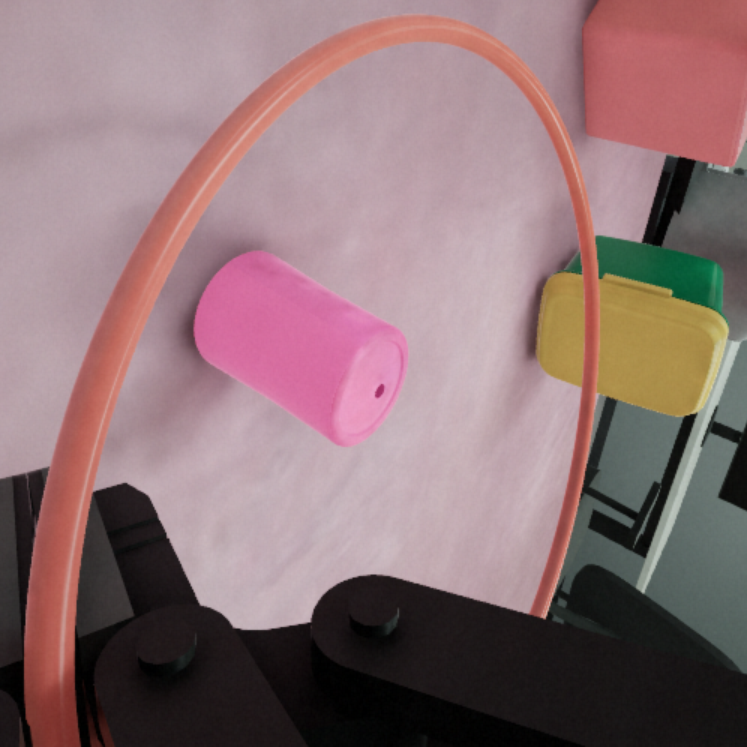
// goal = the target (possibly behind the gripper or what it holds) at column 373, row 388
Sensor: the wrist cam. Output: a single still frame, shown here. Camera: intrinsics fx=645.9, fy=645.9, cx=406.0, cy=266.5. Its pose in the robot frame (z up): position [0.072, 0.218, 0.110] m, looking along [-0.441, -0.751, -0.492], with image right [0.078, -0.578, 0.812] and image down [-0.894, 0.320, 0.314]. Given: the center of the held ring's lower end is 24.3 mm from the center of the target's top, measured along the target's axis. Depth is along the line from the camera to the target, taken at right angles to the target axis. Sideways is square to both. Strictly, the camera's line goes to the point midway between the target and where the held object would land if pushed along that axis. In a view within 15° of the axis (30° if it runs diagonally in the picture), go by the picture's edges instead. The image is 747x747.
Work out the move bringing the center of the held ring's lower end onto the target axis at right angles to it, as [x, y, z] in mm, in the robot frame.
[-5.8, -10.3, 0.0]

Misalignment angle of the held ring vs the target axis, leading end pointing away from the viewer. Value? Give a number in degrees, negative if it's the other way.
9

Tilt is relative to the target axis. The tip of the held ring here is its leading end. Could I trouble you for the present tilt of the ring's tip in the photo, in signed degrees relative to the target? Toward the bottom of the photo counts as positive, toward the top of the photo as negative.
+11°

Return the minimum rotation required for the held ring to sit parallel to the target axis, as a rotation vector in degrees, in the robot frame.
[-1, -14, 0]

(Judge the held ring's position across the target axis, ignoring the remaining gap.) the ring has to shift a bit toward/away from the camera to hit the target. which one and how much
away, 11.5 mm

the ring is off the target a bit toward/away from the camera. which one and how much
toward, 11.5 mm

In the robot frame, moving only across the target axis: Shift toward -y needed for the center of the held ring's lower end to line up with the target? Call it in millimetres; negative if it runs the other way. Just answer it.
10.3

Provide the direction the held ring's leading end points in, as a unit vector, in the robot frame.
[-0.24, 0.02, -0.97]

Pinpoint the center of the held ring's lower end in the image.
(445,443)

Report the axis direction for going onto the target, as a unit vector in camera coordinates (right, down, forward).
[-0.81, -0.31, 0.49]
